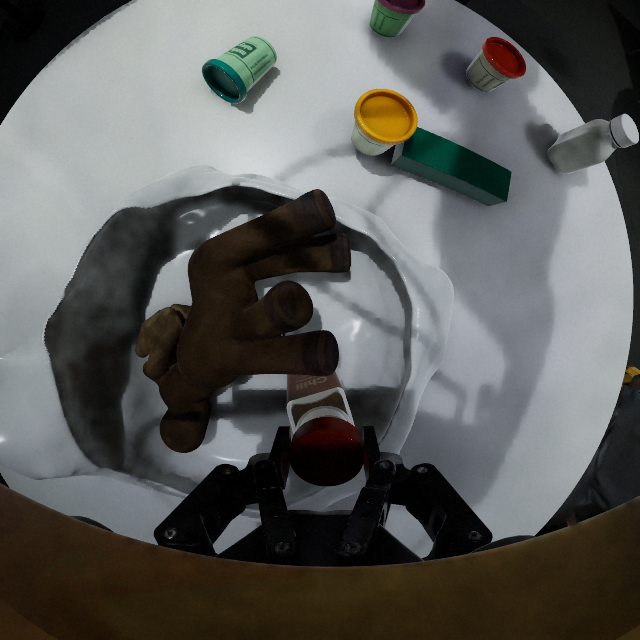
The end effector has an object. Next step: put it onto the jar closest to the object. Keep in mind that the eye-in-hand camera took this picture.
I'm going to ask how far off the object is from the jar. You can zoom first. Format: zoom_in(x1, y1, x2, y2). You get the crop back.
zoom_in(270, 410, 380, 520)
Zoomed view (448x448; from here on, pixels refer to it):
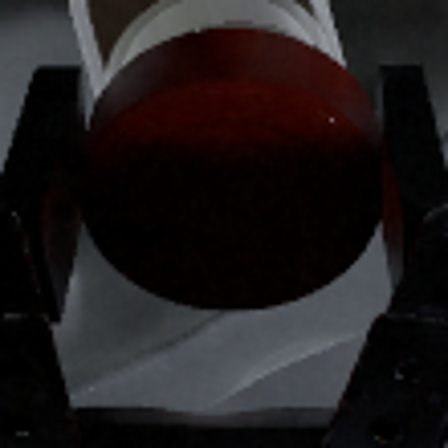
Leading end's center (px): (233, 147)
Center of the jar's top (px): (230, 129)
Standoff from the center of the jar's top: 6 mm
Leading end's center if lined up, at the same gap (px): (235, 148)
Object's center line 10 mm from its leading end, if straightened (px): (240, 181)
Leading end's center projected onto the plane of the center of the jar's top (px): (229, 128)
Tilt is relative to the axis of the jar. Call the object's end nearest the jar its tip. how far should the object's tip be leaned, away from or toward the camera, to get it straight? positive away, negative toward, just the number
+3°
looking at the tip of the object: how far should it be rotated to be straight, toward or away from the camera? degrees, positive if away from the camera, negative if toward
+3°
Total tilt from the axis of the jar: 9°
